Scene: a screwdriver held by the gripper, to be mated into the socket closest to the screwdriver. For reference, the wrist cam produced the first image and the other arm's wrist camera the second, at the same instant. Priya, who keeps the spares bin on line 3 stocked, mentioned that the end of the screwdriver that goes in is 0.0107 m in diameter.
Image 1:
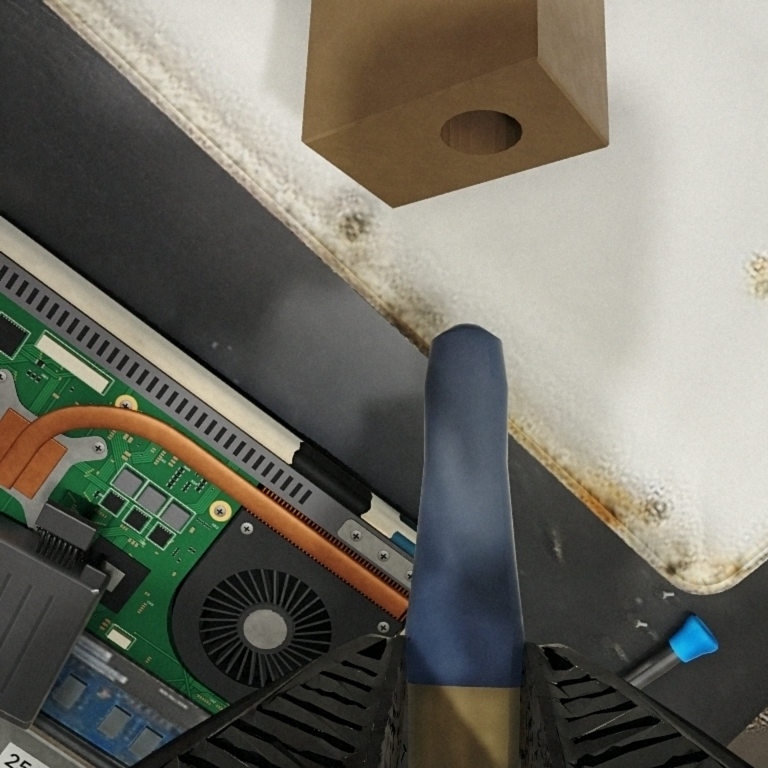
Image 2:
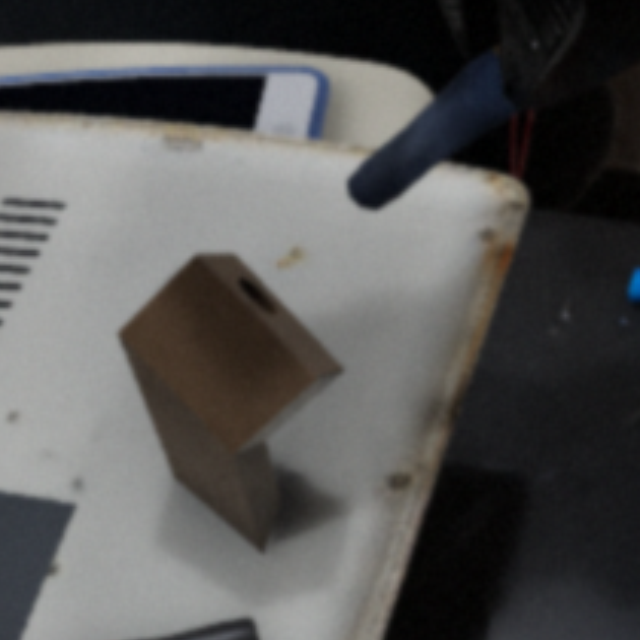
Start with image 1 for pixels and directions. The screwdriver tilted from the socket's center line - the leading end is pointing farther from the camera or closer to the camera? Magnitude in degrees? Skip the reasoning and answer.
closer, 1°
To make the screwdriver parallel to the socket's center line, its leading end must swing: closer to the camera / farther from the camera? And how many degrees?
farther, 1°
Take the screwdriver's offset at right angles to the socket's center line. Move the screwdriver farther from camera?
Yes
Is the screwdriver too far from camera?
No
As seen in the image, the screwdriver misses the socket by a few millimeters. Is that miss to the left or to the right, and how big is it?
To the left, 1.7 mm
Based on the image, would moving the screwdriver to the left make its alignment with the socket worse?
Yes
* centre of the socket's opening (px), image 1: (481, 133)
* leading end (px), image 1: (466, 328)
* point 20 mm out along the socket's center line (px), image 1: (480, 260)
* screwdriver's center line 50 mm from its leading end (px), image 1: (463, 737)
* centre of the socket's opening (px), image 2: (258, 296)
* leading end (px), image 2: (355, 201)
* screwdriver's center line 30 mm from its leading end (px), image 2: (462, 112)
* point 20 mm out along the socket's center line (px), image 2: (322, 237)
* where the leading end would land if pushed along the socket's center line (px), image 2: (250, 295)
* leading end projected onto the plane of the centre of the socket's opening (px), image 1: (469, 118)
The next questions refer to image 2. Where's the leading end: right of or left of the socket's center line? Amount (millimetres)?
left, 1.3 mm
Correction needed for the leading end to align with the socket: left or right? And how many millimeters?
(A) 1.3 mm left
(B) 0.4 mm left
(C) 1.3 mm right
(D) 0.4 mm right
C
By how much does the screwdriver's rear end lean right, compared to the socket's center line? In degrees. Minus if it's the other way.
0
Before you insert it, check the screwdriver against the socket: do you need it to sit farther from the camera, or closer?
Farther
